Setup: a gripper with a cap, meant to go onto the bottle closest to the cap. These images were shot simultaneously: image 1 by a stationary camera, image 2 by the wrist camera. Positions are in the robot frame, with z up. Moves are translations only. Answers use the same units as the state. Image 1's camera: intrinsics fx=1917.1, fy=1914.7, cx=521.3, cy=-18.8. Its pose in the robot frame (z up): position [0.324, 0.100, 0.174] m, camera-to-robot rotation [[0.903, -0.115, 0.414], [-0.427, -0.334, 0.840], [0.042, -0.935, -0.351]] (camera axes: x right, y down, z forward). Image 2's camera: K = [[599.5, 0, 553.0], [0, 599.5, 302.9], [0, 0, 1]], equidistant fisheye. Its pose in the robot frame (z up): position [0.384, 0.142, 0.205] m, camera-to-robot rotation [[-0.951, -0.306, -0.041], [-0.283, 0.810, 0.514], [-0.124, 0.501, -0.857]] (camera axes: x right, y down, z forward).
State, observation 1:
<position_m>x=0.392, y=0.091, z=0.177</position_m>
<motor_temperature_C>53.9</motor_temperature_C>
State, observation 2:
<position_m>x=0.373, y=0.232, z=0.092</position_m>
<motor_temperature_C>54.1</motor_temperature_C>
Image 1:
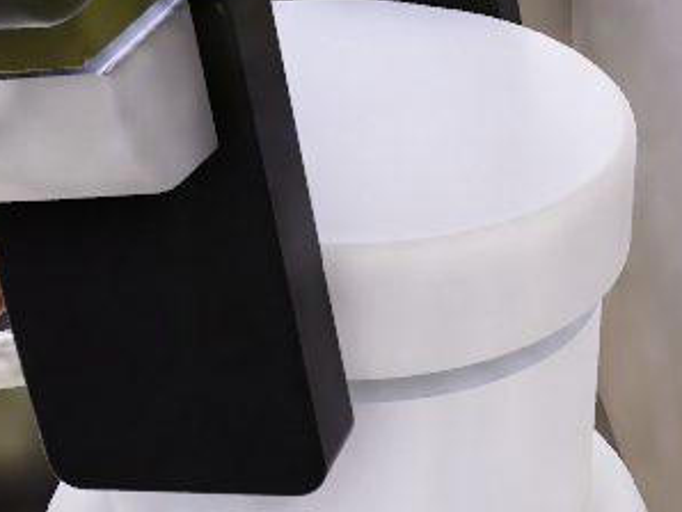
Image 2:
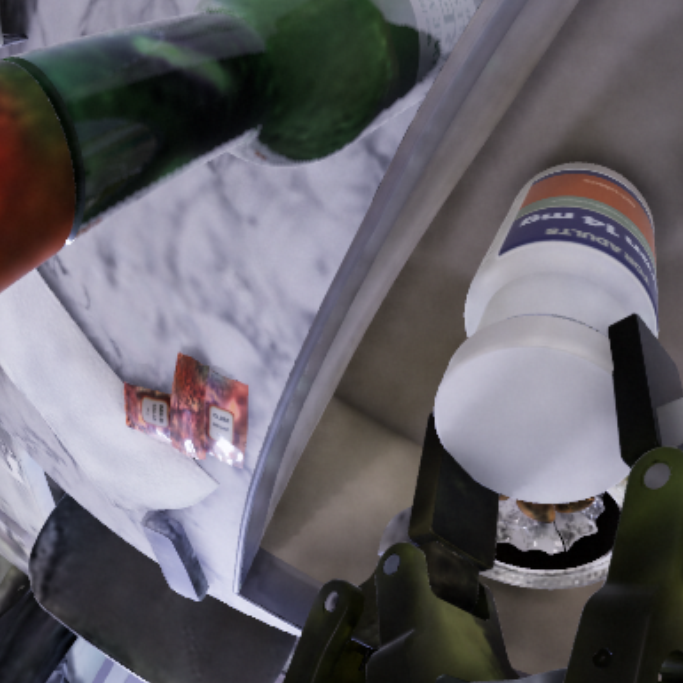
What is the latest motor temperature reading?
54.1 C
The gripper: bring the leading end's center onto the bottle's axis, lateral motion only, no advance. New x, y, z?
x=0.373, y=0.230, z=0.092
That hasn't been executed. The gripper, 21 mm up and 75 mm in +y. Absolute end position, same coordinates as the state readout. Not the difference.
x=0.373, y=0.307, z=0.113
